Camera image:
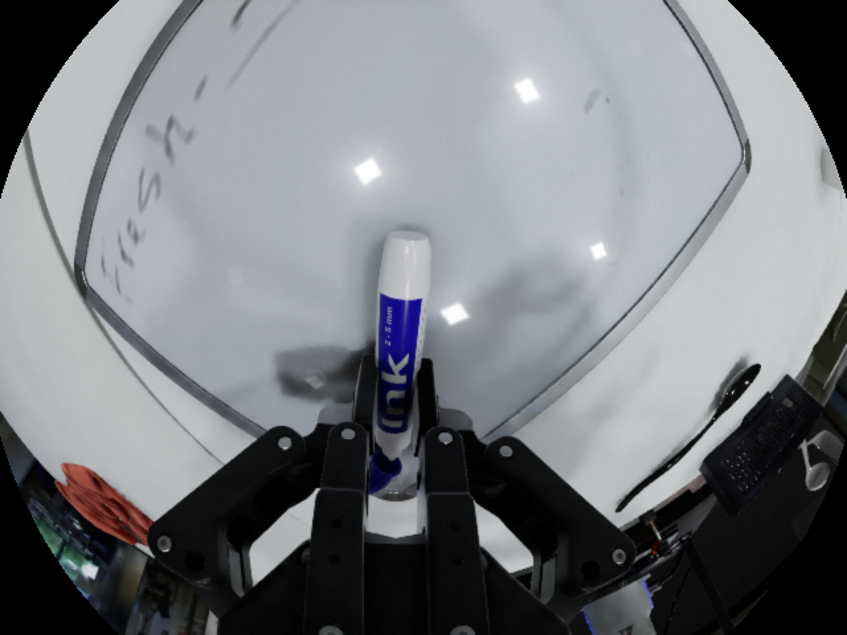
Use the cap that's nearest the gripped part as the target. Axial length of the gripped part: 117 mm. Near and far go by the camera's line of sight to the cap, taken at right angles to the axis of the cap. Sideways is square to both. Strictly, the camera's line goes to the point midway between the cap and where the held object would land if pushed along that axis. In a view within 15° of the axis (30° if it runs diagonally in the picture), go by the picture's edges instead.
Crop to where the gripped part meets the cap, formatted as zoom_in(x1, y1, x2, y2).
zoom_in(330, 390, 470, 530)
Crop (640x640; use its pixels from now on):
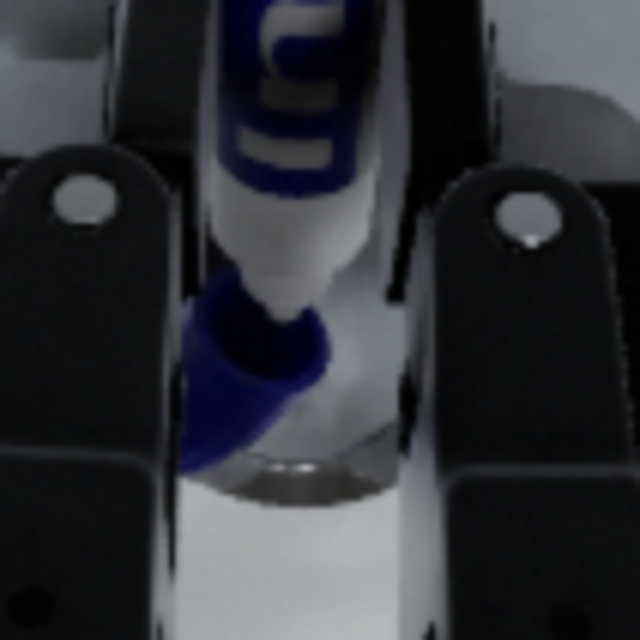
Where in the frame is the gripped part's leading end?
(283, 308)
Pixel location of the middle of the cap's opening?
(262, 329)
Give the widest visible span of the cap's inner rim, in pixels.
124 px
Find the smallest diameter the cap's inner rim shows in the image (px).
87 px
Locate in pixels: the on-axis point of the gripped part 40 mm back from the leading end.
(298, 83)
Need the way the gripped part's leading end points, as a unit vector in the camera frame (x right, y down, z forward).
[-0.11, 0.87, 0.48]
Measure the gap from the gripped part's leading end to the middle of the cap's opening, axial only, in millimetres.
4 mm
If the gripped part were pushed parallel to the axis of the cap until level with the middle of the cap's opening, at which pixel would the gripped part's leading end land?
(266, 327)
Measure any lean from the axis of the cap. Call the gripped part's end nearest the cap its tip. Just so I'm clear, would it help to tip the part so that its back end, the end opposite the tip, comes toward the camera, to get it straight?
No
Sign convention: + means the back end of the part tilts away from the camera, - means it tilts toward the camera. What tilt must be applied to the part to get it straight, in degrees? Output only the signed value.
+17.0
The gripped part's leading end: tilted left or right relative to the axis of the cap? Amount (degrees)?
right, 19.8°
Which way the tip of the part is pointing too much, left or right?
It points too much to the right.
